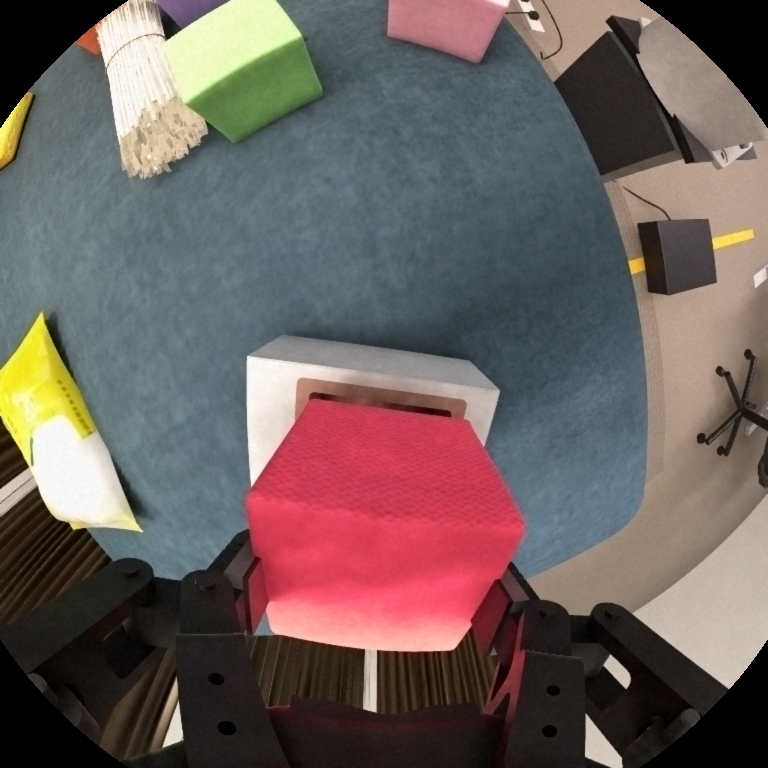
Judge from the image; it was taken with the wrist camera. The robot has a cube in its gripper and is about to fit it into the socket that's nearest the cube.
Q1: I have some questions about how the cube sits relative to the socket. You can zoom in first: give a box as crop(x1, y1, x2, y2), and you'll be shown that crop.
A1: crop(110, 290, 550, 730)
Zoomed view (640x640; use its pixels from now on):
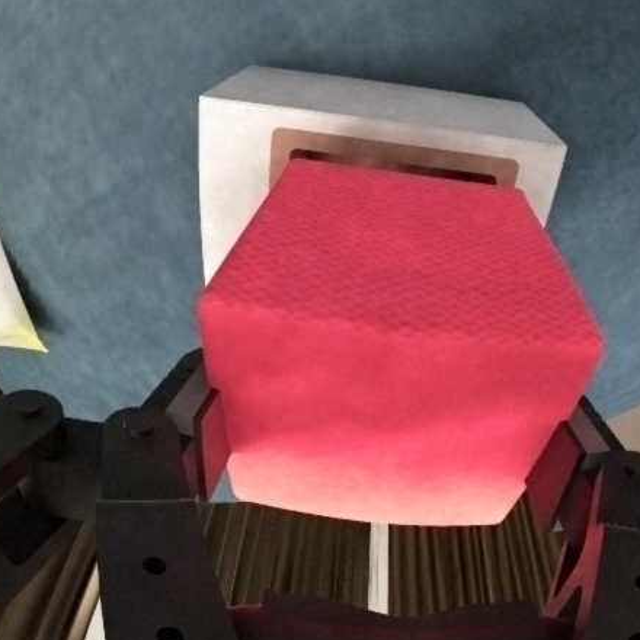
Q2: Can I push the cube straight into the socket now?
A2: Not yet. Move the cube 4.0 mm to the left and 5.9 mm further from the camera. Then push it straight in.
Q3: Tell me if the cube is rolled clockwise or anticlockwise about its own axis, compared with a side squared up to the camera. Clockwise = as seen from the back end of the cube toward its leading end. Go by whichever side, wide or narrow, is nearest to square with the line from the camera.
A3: clockwise
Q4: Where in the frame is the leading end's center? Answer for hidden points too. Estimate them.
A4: [393, 271]
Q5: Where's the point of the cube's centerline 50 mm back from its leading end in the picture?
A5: [388, 387]
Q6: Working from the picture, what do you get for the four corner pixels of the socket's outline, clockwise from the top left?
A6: [289, 147], [499, 175], [457, 333], [282, 312]
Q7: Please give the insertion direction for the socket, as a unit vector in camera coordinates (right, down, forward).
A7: [-0.01, -0.32, 0.95]
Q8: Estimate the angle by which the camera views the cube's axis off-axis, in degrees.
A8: 34°
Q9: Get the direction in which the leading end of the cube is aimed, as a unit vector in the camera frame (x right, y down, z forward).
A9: [0.01, -0.30, 0.95]
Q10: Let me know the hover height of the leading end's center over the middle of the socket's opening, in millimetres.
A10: 20.0 mm
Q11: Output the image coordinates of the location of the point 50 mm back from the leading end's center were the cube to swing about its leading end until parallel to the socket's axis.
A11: [392, 389]
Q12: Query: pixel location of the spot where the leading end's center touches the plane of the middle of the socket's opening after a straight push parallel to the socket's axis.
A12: [393, 239]
